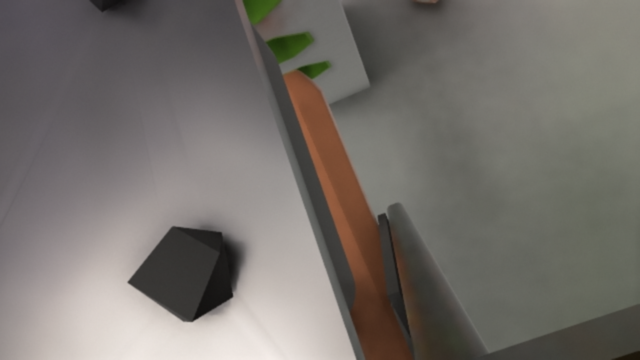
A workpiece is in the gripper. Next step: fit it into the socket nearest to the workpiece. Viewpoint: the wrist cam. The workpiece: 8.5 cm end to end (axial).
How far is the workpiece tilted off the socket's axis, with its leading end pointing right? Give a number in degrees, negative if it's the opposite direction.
-2
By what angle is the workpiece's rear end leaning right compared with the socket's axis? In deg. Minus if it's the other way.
2
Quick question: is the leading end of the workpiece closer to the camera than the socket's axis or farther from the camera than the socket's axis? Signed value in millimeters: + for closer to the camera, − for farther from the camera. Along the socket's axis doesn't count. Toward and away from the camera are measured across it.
4
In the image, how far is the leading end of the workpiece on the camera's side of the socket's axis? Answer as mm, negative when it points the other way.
4
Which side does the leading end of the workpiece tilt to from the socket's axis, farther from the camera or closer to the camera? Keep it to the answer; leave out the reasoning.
closer
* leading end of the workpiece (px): (274, 78)
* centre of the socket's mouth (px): (267, 56)
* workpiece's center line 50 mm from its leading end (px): (359, 274)
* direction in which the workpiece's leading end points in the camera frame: [-0.39, -0.89, -0.23]
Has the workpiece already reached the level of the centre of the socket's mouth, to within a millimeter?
no
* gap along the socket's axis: 6 mm
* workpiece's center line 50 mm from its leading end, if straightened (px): (359, 292)
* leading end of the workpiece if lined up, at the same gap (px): (277, 81)
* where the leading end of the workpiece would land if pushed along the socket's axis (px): (263, 52)
